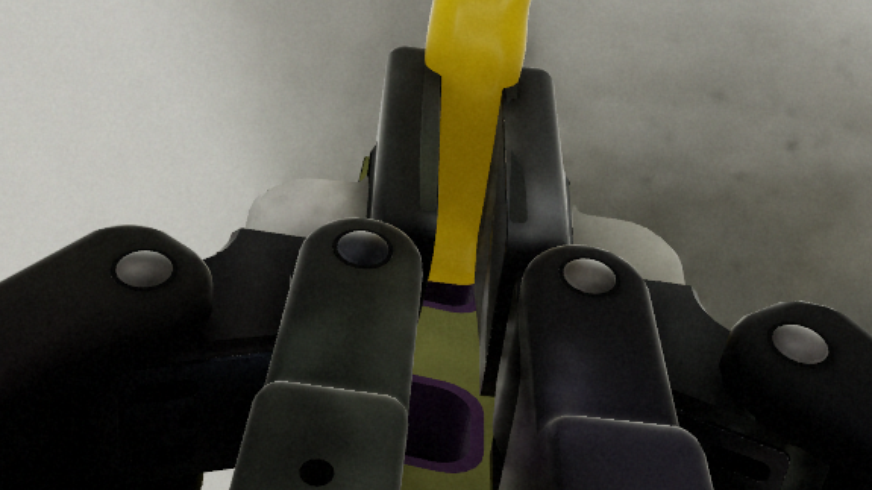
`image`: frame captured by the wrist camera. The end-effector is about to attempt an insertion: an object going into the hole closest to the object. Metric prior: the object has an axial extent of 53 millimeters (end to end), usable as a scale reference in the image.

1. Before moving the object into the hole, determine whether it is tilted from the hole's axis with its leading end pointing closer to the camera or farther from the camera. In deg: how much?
9 degrees farther
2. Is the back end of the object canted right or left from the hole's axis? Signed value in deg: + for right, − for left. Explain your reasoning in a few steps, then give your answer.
Leading end at (445,266)
30 mm back along its center line: (471,70)
If it were straight, that would be at (497,59)
The difference has a component of 22.8 px left
At about 8.09 px/mm, that's 22.8 / 8.09 = 2.8 mm
Its back end leans asin(2.8 / 30) = 5° that way, so its leading end points right
=> -5
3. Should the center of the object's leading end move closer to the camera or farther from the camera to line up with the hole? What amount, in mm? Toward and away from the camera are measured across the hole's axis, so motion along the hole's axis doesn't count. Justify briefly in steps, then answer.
Leading end at (445,266), hole at (408,416)
Gap along the axis ≈ 22.1 mm
Pushed straight in, it lands at (411,402)
Its miss has a component of 14.1 px farther from the camera
Scale that way ≈ 4.15 px/mm
Offset = 14.1 / 4.15 = 3.4 mm
=> 3.4 mm closer
